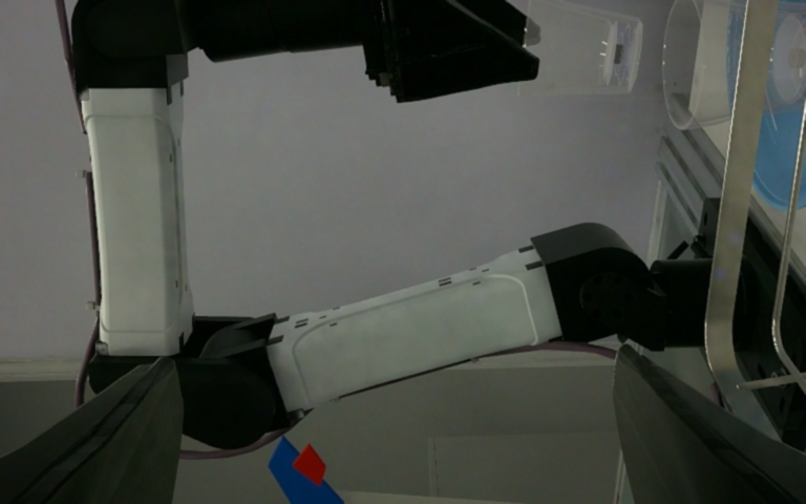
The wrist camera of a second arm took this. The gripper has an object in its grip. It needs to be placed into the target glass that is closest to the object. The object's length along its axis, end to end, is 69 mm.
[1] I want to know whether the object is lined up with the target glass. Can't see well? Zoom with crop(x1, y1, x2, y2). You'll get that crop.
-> crop(470, 0, 720, 250)
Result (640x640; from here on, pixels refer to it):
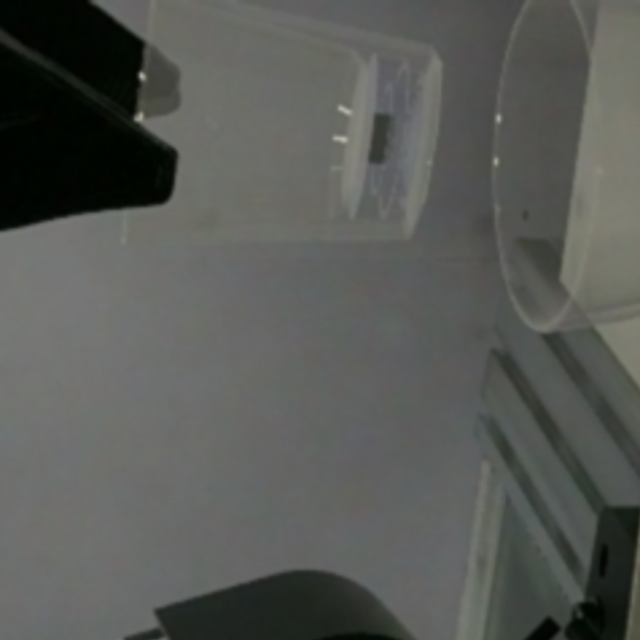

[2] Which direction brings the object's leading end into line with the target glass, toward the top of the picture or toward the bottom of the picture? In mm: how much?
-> down, 4.6 mm

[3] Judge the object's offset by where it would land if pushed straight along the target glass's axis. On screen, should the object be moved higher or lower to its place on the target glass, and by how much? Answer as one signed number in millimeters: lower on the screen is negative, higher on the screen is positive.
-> -4.6 mm

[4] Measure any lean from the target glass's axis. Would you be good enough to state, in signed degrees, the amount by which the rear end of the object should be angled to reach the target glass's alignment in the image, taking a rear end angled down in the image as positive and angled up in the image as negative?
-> +7°

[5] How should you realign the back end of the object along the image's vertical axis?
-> Tilt it down

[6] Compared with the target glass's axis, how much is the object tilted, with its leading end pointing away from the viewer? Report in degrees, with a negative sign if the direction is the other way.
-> -7

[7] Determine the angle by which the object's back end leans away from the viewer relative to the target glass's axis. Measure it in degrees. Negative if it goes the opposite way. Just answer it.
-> +7

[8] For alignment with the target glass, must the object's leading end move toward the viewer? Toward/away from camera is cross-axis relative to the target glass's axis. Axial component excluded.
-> yes

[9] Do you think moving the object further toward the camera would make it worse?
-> No

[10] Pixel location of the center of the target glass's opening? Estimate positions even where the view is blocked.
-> (542, 158)

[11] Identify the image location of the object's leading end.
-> (423, 143)

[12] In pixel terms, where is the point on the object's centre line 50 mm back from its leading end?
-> (214, 122)

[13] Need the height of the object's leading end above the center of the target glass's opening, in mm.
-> 25.5 mm

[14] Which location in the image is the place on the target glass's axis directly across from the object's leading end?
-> (434, 162)

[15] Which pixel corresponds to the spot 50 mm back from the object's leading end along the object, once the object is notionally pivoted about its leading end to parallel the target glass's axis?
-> (215, 149)

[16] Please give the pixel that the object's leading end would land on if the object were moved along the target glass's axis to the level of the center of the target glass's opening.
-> (529, 139)

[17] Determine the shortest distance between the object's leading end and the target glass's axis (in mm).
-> 11.9 mm
